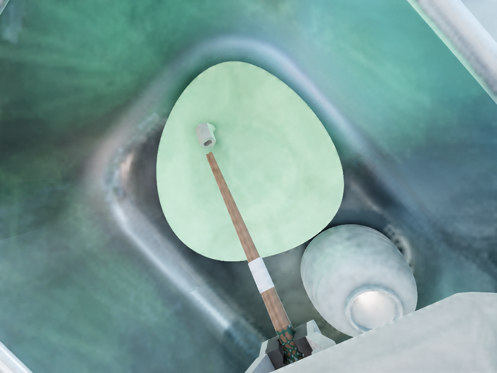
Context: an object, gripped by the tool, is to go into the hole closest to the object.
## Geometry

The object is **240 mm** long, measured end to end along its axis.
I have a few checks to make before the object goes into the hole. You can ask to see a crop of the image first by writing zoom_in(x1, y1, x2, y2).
zoom_in(140, 110, 240, 210)
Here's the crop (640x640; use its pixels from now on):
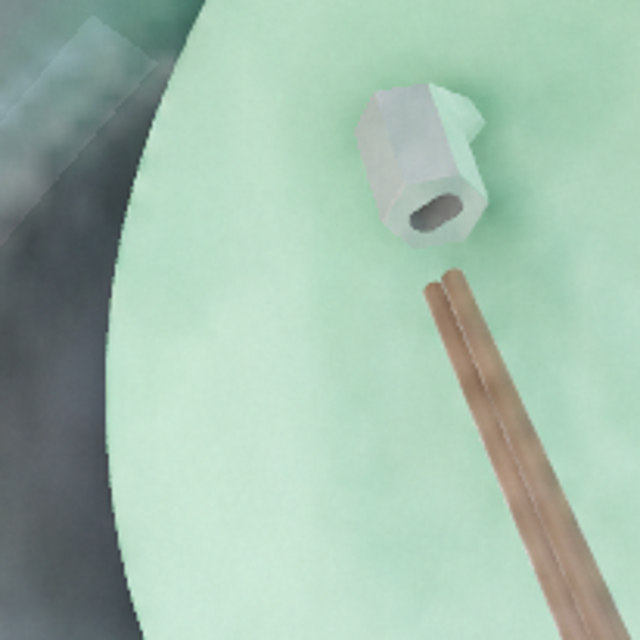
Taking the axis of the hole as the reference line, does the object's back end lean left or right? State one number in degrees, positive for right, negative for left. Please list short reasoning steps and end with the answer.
Leading end at (442, 281)
50 mm back along its center line: (546, 525)
If it were straight, that would be at (524, 533)
The difference has a component of 24.2 px right
At about 6.85 px/mm, that's 24.2 / 6.85 = 3.5 mm
Its back end leans asin(3.5 / 50) = 4° that way, so its leading end points left
=> 4
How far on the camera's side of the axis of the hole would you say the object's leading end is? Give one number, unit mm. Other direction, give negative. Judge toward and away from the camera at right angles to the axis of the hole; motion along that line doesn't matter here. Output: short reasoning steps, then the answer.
Leading end at (442, 281), hole at (436, 213)
Gap along the axis ≈ 17.8 mm
Pushed straight in, it lands at (417, 204)
Its miss has a component of 13.7 px toward the camera
Scale that way ≈ 4.11 px/mm
Offset = 13.7 / 4.11 = 3.3 mm
=> 3.3
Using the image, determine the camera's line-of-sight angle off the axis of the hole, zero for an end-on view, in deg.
47 degrees
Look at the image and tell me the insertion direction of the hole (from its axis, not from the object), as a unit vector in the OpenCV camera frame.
[-0.33, -0.81, 0.48]
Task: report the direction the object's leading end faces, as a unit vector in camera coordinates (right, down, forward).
[-0.39, -0.79, 0.47]
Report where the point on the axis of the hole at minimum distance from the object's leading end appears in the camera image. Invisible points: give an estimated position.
(461, 289)
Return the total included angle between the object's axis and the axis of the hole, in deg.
4 degrees
